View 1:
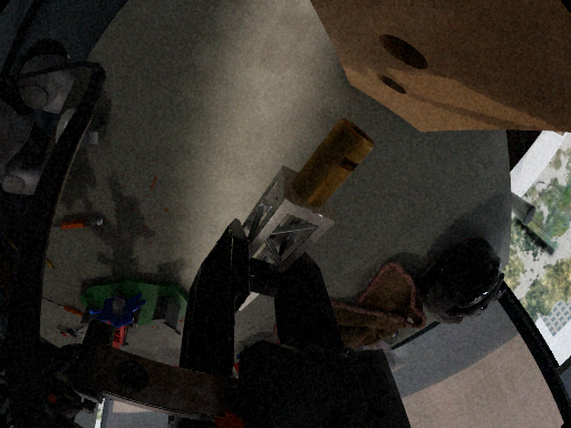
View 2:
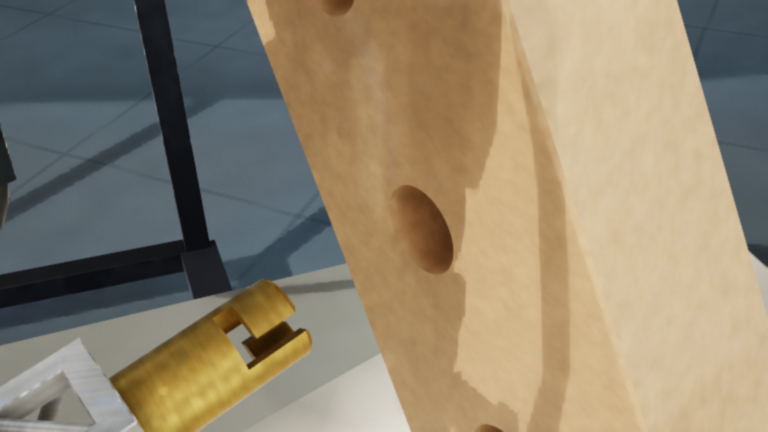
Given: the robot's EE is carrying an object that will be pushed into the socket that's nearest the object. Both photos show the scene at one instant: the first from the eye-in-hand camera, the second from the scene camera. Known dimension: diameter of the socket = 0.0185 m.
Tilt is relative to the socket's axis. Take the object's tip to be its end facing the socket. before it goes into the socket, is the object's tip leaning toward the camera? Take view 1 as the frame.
yes
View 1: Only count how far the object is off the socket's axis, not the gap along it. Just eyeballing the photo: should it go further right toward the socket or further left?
It should go further left.
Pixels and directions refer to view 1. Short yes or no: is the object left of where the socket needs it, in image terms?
No
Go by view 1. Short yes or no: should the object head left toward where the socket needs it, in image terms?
Yes
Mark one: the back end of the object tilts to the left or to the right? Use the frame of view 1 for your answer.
left
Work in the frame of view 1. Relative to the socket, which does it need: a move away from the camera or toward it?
toward
